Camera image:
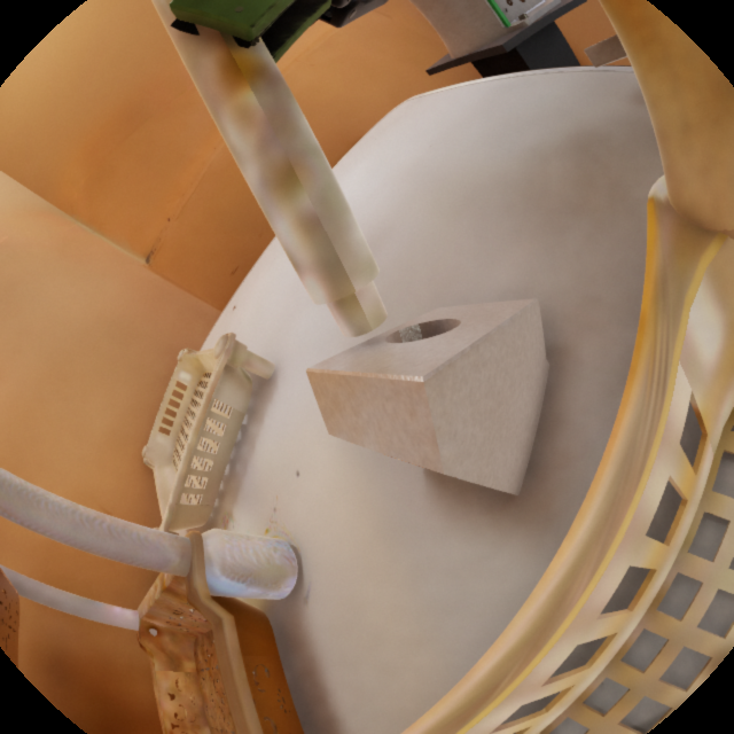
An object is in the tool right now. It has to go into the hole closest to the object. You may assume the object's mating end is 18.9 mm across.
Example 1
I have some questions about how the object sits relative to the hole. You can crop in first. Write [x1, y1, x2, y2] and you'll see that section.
[220, 70, 580, 430]
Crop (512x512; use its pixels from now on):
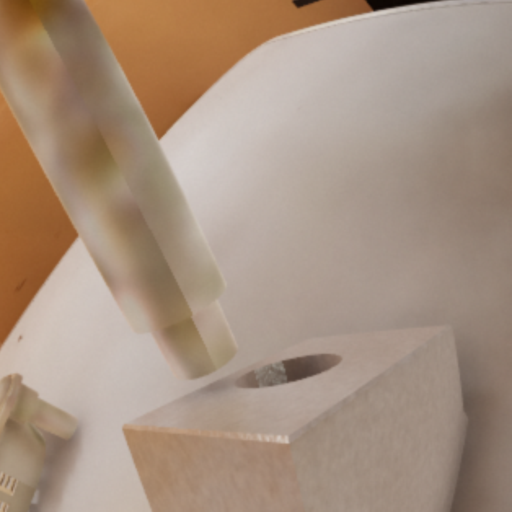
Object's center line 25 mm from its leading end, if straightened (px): (168, 234)
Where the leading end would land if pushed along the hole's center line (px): (212, 382)
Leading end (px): (205, 360)

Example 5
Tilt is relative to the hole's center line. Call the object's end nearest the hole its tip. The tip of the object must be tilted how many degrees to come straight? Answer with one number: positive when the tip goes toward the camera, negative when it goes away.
+15.7°

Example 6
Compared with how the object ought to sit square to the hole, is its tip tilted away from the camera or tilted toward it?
Away from the camera
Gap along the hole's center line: 4.6 mm

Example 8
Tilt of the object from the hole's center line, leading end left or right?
Right

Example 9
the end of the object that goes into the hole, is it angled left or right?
right
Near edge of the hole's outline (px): (296, 381)
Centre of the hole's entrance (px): (287, 369)
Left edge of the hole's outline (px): (233, 384)
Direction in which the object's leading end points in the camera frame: [0.41, 0.77, 0.50]

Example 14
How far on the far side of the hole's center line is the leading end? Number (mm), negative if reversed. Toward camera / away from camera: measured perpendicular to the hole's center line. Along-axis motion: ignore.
6.9

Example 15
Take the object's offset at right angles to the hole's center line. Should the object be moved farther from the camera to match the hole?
No
